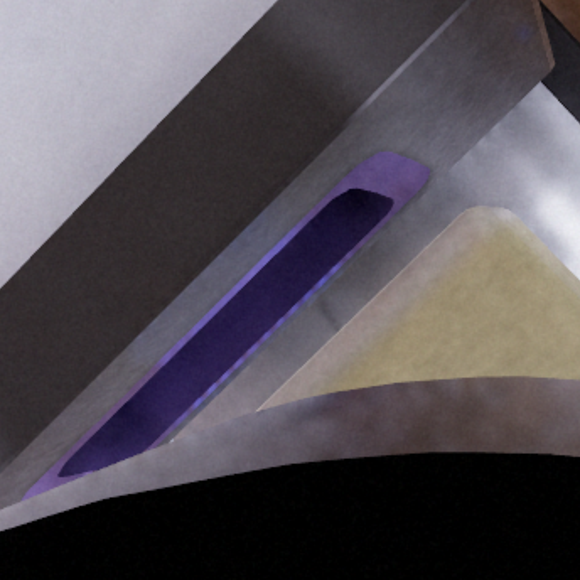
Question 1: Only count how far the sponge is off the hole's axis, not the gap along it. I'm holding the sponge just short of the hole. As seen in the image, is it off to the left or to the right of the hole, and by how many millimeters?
To the right, 17.7 mm
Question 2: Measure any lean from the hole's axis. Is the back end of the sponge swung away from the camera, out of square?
Yes
